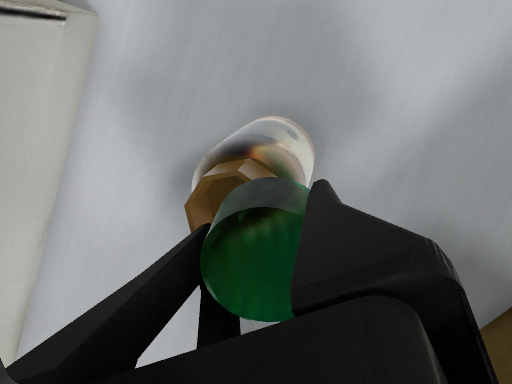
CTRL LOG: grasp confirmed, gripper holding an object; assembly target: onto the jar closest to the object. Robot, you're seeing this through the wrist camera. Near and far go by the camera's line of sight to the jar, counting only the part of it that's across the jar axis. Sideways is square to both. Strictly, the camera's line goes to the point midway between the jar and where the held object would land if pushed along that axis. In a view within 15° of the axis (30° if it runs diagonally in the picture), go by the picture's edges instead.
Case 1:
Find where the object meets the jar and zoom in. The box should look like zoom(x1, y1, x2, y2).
zoom(170, 100, 450, 380)
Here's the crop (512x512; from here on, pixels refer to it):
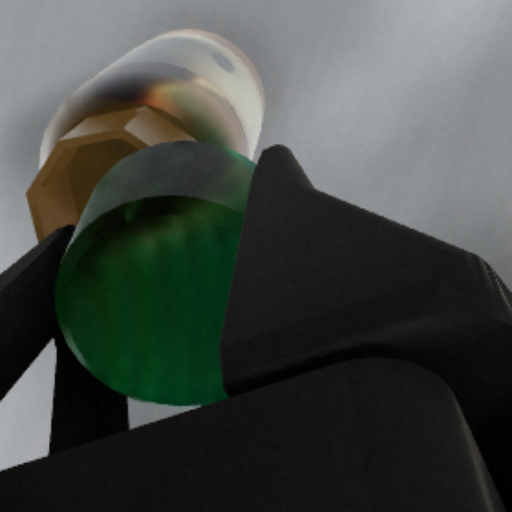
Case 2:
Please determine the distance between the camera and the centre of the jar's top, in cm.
15.5 cm
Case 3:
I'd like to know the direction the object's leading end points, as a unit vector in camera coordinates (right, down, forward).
[0.12, -0.35, 0.93]
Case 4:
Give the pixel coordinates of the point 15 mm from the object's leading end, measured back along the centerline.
[178, 285]
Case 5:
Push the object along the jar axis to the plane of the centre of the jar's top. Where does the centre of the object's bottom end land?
[192, 229]
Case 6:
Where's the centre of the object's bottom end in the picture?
[188, 239]
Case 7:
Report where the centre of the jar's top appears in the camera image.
[109, 212]
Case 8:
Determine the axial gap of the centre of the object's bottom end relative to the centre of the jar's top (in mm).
5
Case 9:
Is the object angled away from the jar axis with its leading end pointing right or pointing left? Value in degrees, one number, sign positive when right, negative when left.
-5
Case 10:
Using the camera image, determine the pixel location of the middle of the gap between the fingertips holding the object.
[184, 220]
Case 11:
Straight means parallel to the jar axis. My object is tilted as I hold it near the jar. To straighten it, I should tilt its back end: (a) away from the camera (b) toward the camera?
b
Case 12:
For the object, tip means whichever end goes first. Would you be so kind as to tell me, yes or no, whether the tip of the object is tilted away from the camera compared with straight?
No
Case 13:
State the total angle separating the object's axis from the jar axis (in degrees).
7
